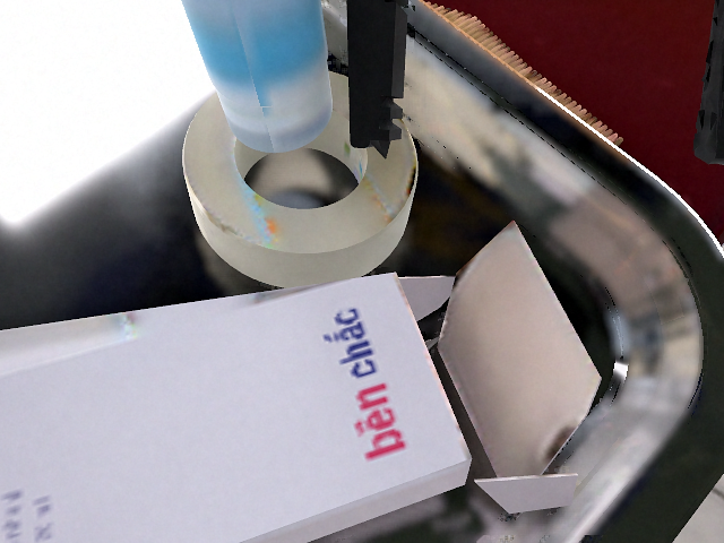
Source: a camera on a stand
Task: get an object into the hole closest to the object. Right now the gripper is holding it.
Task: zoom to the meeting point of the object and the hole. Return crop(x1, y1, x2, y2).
crop(70, 0, 450, 380)
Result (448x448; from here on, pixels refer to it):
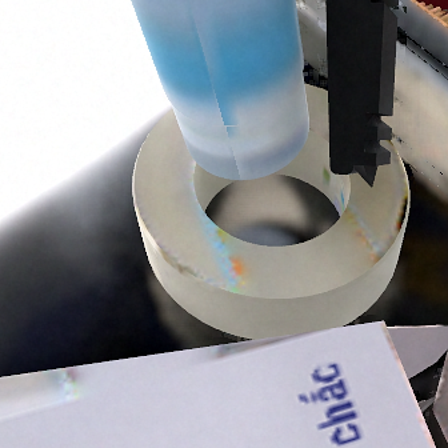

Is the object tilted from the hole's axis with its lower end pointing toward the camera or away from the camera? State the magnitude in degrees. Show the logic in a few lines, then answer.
If it were straight, the object would be seen about 40° from end-on
It's seen about 38° from end-on
Its rear end leans 40 - 38 = 2° toward the camera, so its lower end points away from the camera
Final answer: 2° away

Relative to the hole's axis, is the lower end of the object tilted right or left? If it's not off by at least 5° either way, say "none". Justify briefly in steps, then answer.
Lower end at (247, 128)
20 mm back along its center line: (227, 45)
If it were straight, that would be at (242, 40)
The difference has a component of 15.5 px left
At about 6.75 px/mm, that's 15.5 / 6.75 = 2.3 mm
Its rear end leans asin(2.3 / 20) = 7° that way, so its lower end points right
Final answer: Right

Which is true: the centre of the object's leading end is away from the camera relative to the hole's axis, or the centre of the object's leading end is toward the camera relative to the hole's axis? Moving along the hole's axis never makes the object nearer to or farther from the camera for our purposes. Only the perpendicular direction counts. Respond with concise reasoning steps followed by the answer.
Lower end at (247, 128), hole at (272, 180)
Gap along the axis ≈ 7.2 mm
Pushed straight in, it lands at (248, 154)
Its miss has a component of 26.8 px away from the camera
Scale that way ≈ 4.61 px/mm
Offset = 26.8 / 4.61 = 5.8 mm
Final answer: Away
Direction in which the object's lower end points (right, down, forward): [0.05, 0.41, 0.91]
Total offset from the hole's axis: 7.1 mm
